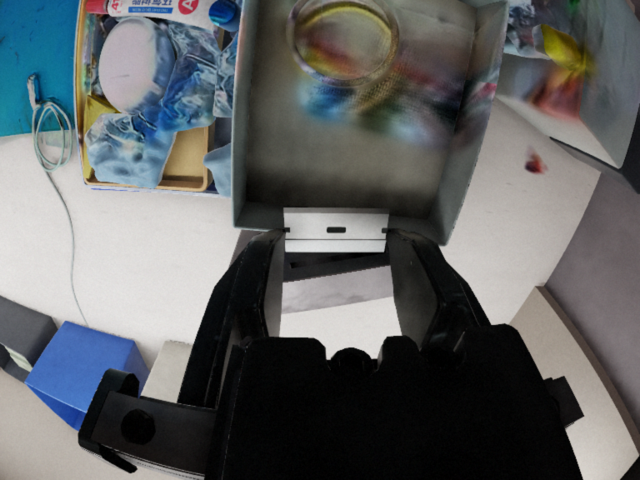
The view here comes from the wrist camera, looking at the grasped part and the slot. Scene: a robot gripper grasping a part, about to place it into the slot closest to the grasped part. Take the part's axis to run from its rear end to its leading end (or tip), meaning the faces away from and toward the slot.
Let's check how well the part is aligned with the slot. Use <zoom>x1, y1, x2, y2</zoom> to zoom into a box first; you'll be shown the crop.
<zoom>250, 170, 440, 360</zoom>
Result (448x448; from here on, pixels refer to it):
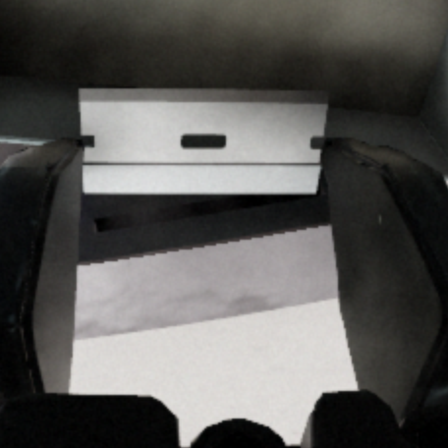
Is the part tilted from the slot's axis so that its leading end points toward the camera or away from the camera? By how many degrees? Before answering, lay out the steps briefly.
Leading end at (201, 193)
10 mm back along its center line: (203, 142)
If it were straight, that would be at (193, 142)
The difference has a component of 0.4 px toward the camera
At about 3.22 px/mm, that's 0.4 / 3.22 = 0.1 mm
Its rear end leans asin(0.1 / 10) = 1° that way, so its leading end points away from the camera
So: away, 1 degree
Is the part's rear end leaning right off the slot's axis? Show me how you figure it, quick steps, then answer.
Leading end at (201, 193)
10 mm back along its center line: (203, 142)
If it were straight, that would be at (193, 142)
The difference has a component of 10.3 px right
At about 6.29 px/mm, that's 10.3 / 6.29 = 1.6 mm
Its rear end leans asin(1.6 / 10) = 9° that way, so its leading end points left
So: yes
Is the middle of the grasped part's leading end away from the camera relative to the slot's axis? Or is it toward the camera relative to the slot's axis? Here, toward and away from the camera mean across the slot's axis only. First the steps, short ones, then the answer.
Leading end at (201, 193), slot at (208, 207)
Gap along the axis ≈ 7.1 mm
Pushed straight in, it lands at (206, 226)
Its miss has a component of 18.2 px toward the camera
Scale that way ≈ 3.43 px/mm
Offset = 18.2 / 3.43 = 5.3 mm
So: toward
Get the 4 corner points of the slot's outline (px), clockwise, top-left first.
(94, 218), (319, 181), (325, 194), (93, 232)
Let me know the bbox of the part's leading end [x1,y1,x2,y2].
[84, 190, 315, 195]
